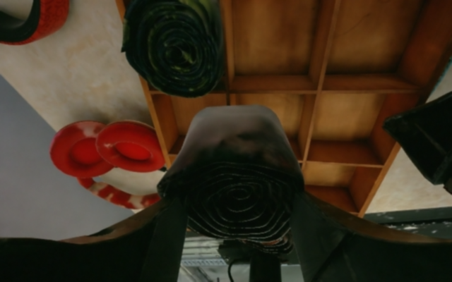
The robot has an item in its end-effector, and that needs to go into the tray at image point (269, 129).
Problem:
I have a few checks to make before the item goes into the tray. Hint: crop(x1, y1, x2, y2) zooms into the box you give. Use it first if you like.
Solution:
crop(120, 40, 350, 270)
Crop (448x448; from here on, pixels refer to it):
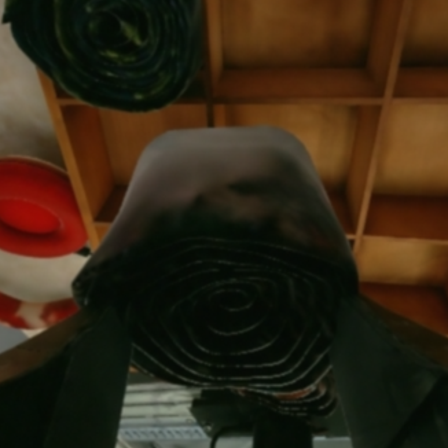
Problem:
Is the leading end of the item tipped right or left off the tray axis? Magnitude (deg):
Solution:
Left, 7°
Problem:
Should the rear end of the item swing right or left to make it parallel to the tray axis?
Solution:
Left
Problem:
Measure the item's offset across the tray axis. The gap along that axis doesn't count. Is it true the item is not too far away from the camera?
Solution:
Yes
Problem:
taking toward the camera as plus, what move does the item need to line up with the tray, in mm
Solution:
-3.7 mm
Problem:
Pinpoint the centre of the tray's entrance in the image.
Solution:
(290, 174)
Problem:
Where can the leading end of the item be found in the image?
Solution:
(223, 205)
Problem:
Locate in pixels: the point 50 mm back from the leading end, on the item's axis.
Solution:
(225, 284)
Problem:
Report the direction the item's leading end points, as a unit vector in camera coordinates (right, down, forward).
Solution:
[0.03, -0.56, 0.83]
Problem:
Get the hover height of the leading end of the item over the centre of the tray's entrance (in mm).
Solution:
37.1 mm
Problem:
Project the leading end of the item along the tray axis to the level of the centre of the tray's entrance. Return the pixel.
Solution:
(231, 165)
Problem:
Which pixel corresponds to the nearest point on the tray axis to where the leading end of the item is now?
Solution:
(291, 216)
